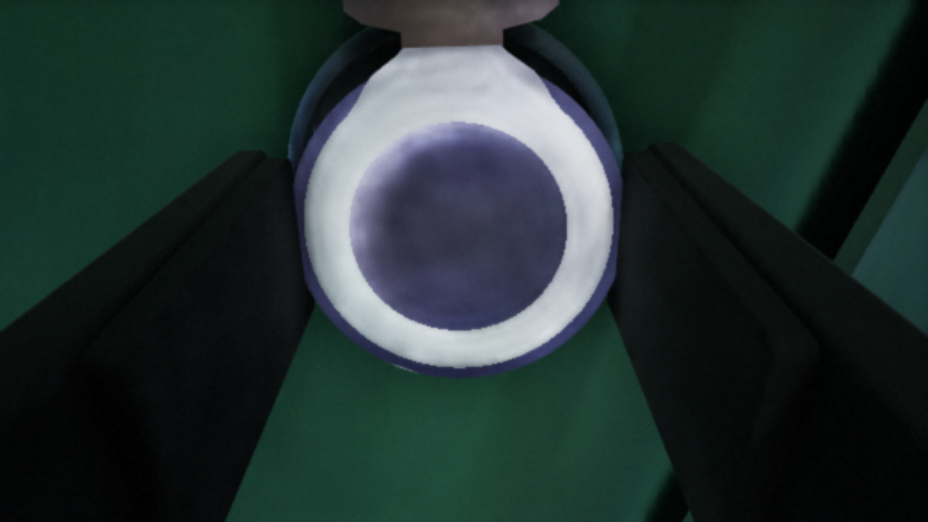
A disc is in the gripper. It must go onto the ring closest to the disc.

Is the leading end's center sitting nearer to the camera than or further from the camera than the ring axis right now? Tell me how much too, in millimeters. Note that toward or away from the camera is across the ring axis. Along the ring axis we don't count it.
Nearer, 5 mm

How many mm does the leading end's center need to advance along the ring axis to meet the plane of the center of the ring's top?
8 mm

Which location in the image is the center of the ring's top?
(452, 191)

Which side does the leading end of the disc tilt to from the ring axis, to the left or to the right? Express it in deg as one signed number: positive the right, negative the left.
-1

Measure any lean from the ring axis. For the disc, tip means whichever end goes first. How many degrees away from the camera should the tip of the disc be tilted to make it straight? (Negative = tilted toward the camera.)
-5°

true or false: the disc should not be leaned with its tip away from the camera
true

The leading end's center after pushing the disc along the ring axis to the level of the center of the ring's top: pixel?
(460, 161)

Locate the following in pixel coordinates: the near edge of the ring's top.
(495, 11)

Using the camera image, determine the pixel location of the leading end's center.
(456, 176)
